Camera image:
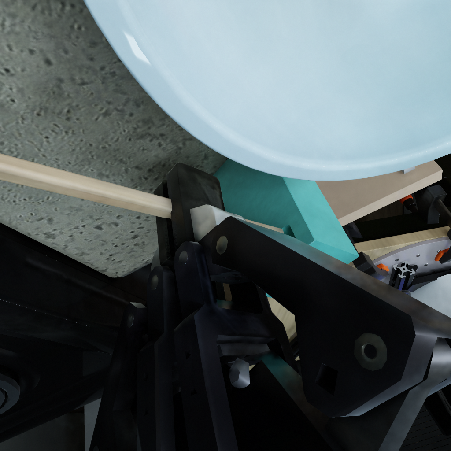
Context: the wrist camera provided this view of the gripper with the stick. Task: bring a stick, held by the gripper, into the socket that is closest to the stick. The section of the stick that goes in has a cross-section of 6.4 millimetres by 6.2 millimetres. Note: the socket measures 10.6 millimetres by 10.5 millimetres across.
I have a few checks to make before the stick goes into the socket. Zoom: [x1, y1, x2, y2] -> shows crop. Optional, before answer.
[220, 200, 320, 300]
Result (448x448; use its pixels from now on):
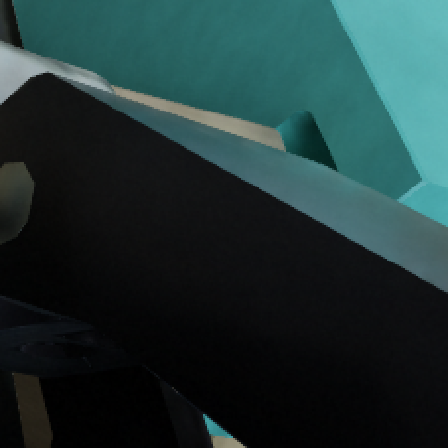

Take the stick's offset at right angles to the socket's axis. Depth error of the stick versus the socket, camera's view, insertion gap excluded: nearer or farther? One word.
farther

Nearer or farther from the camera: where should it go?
nearer

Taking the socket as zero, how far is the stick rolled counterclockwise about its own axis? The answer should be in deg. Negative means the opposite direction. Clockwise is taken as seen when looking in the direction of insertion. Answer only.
-6

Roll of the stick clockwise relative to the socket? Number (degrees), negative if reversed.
+6
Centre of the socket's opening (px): [289, 169]
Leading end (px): [268, 164]
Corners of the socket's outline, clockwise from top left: [239, 159], [306, 103], [343, 180], [272, 236]
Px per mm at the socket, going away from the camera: 7.0

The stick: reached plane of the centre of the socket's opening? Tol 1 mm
Yes
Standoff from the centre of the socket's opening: 0.8 mm
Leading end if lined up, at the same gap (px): [284, 168]
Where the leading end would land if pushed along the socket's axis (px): [272, 166]
